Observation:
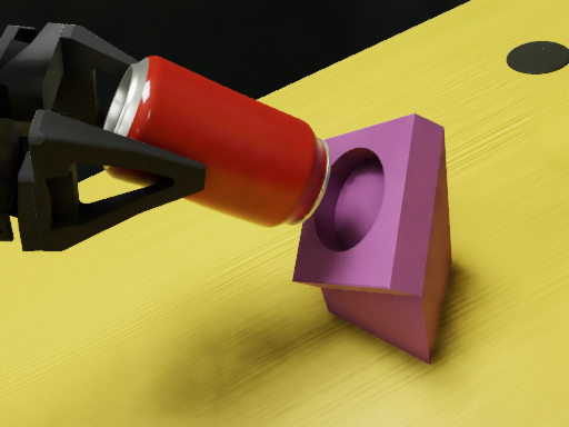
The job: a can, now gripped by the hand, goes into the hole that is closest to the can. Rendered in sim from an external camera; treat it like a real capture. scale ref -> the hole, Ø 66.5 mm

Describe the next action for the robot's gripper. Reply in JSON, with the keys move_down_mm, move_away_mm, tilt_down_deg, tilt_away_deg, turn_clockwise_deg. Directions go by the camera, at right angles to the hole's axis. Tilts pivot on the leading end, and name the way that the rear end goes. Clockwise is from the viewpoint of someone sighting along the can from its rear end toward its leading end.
{"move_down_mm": 1.4, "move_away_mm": -2.8, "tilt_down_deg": 2, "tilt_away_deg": -4, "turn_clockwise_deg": 0}
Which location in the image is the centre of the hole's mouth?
(346, 199)
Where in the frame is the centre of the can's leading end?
(305, 182)
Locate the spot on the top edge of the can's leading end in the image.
(321, 139)
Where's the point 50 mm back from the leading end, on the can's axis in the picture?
(230, 153)
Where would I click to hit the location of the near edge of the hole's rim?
(379, 210)
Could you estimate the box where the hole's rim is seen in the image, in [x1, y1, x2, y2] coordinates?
[314, 147, 384, 252]
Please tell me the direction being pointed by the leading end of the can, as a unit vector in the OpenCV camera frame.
[0.84, 0.29, 0.45]
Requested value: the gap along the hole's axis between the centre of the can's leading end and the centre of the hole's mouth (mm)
31 mm
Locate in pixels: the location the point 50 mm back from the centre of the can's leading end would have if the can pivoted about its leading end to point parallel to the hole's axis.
(231, 156)
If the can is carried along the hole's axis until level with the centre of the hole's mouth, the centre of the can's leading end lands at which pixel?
(345, 196)
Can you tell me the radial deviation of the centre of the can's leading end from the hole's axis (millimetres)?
3 mm
